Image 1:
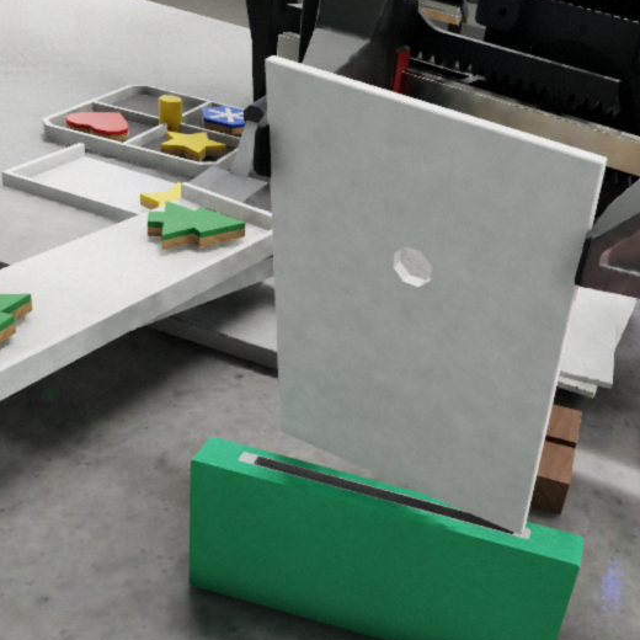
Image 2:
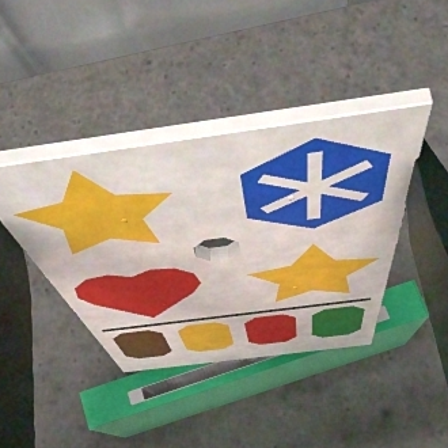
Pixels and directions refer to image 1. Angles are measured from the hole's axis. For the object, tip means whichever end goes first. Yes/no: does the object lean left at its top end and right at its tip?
yes
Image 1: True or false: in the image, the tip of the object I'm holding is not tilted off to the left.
True
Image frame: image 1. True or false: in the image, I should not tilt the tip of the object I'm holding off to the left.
False
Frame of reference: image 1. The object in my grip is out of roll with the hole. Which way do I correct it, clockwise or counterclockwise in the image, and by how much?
Counterclockwise, by 12°.
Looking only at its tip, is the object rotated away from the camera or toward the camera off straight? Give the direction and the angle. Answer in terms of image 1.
Away from the camera, 8°
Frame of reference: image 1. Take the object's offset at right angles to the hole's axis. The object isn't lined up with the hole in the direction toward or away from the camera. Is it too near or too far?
Too near
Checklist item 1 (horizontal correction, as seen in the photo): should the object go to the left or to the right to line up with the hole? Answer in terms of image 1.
Left
